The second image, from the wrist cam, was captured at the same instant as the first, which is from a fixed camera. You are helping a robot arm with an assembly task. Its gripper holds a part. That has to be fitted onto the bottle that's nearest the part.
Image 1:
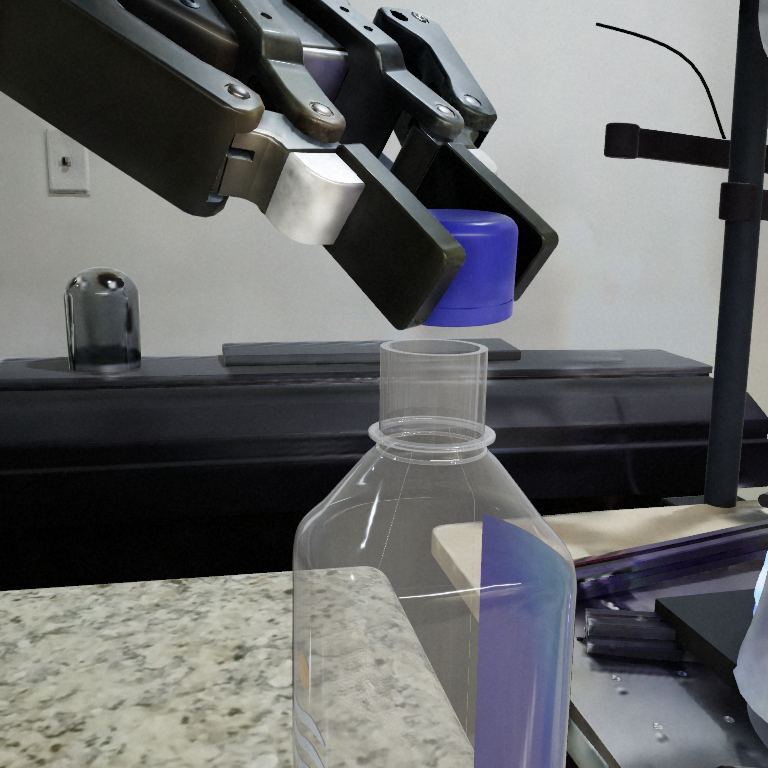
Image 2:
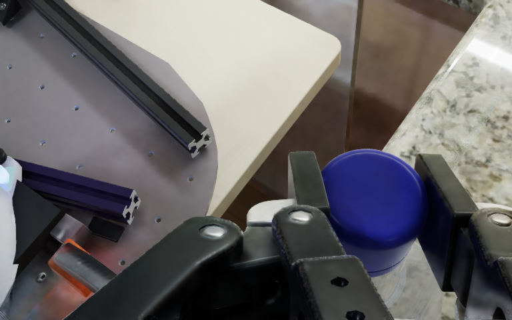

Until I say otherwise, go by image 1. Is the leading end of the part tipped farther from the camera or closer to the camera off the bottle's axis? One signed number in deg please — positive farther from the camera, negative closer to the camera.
7
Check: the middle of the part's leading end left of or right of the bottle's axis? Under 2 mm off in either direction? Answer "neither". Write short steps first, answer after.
Leading end at (447, 311), bottle at (434, 346)
Gap along the axis ≈ 8.3 mm
Pushed straight on, it lands at (446, 347)
Its miss has a component of 12.2 px right
Scale that way ≈ 4.27 px/mm
Offset = 12.2 / 4.27 = 2.9 mm
Answer: Right
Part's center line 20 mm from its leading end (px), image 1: (450, 224)
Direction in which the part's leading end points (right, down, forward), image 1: [-0.01, 0.95, 0.32]
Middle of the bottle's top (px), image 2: (364, 247)
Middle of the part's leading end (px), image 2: (359, 229)
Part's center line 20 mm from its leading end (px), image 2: (371, 195)
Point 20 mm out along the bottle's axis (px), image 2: (370, 220)
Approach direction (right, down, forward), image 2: [0.08, 0.49, 0.87]
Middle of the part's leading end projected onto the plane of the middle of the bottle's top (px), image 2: (357, 240)
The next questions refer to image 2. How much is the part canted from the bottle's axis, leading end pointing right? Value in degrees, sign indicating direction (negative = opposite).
-4
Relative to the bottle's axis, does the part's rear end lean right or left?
Right
